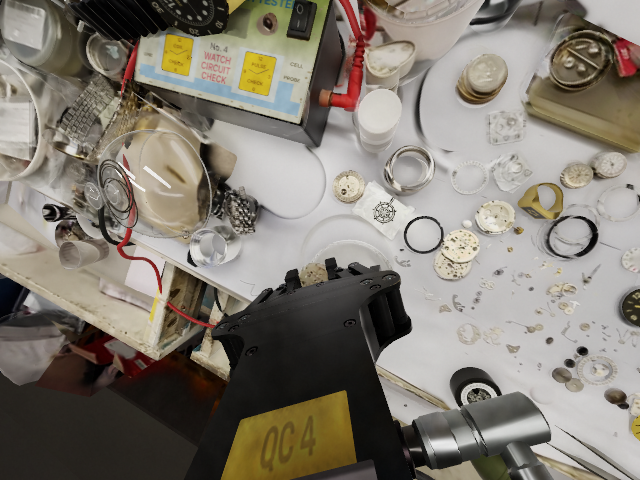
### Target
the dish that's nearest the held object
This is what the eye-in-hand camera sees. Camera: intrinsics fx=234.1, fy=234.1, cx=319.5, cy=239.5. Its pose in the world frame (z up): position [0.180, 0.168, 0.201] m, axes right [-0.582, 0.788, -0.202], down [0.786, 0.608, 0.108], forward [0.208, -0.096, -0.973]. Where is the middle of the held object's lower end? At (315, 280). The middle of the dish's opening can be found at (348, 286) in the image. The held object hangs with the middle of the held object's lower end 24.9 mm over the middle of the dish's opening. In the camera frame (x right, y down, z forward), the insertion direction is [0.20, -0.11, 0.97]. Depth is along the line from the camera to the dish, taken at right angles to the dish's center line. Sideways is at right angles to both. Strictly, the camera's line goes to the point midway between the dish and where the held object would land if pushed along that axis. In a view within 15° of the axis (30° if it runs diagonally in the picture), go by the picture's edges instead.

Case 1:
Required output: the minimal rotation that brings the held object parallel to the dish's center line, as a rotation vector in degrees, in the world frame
[-4, 3, 0]

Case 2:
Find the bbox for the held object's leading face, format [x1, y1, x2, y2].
[298, 262, 333, 298]

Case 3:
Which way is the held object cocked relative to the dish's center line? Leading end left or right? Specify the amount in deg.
3.5° right

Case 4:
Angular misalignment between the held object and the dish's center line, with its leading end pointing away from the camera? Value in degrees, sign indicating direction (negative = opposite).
4.1

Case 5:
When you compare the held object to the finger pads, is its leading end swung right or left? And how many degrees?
Unclear from this view: probably between 41.0° left and 17.0° right. I'd look again from closer, or from another side.

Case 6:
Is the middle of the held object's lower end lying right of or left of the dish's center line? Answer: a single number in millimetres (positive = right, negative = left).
-25.3

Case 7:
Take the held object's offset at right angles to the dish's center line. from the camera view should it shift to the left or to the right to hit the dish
to the right

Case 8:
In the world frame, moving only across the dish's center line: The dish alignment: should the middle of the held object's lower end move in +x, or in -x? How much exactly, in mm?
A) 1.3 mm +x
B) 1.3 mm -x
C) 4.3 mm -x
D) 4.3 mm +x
C

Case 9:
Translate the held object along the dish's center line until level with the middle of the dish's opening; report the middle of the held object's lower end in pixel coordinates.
(322, 271)

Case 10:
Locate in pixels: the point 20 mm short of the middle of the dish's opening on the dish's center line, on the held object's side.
(346, 294)

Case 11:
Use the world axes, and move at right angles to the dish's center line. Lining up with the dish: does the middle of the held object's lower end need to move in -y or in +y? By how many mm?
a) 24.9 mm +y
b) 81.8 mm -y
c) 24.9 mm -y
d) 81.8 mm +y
a

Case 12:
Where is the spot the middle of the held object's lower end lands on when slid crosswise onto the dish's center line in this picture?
(346, 297)

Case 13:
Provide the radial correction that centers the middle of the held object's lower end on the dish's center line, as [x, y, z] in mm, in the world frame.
[-4.3, 24.9, 0.0]

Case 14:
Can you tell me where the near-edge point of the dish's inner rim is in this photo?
(369, 248)

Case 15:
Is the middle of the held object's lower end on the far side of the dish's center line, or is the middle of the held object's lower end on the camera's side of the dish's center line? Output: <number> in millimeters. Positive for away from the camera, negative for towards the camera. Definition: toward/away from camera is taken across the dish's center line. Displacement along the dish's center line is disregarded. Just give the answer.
-0.5
